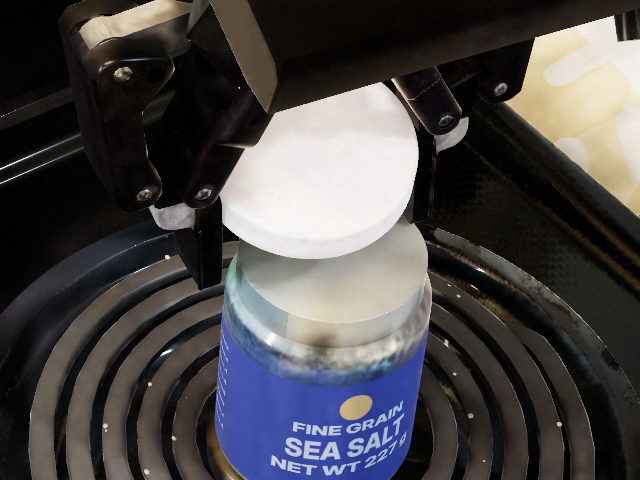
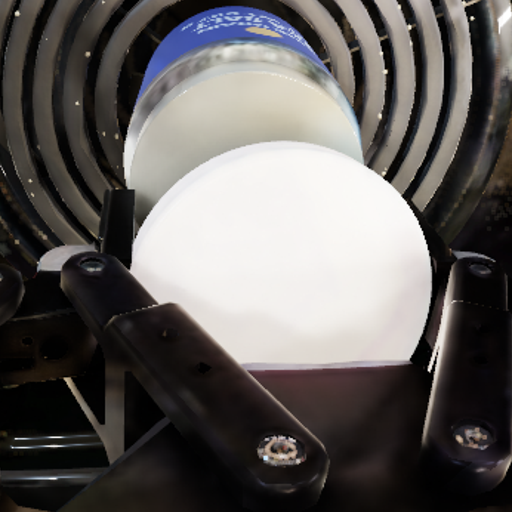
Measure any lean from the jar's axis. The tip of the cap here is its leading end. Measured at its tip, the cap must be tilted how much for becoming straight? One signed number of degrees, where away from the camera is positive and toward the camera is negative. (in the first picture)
-14°

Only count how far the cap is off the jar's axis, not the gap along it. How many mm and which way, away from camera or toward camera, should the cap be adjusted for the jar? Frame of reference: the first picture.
8.9 mm toward the camera.

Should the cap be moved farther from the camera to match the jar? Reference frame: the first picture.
No

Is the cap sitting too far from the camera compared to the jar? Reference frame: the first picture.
Yes

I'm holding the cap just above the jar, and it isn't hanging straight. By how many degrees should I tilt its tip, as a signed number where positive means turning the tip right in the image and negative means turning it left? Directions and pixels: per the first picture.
3°

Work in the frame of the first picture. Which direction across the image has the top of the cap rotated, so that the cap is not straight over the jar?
Right

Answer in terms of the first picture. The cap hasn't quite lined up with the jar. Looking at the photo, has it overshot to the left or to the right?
It has overshot to the left.

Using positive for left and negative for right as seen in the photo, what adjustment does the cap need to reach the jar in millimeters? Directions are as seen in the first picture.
-11.3 mm

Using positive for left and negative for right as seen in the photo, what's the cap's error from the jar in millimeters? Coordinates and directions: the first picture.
+11.3 mm
